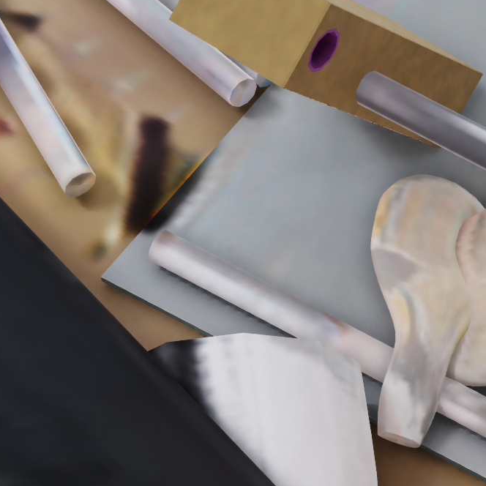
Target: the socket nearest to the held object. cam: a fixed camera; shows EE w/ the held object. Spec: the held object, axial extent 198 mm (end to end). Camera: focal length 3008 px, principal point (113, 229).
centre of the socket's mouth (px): (323, 50)
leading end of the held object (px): (366, 87)
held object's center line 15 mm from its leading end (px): (429, 119)
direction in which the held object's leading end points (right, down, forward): [-0.75, -0.43, 0.50]
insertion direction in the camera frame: [-0.75, -0.49, 0.46]
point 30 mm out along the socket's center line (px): (448, 123)

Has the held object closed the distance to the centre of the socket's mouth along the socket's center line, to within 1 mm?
no
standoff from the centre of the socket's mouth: 11.0 mm
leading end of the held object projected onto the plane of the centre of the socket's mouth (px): (321, 60)

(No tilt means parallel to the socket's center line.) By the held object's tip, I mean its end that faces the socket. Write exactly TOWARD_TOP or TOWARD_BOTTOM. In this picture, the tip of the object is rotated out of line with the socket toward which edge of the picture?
TOWARD_BOTTOM

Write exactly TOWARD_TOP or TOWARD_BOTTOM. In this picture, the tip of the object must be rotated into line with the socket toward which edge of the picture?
TOWARD_TOP

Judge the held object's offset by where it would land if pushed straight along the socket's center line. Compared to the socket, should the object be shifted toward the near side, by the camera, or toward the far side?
Toward the near side, 1.3 mm.

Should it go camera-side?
Yes.

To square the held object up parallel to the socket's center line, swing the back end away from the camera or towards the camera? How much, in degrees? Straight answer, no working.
3 degrees away

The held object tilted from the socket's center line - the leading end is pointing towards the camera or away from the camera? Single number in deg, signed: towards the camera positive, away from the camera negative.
-3
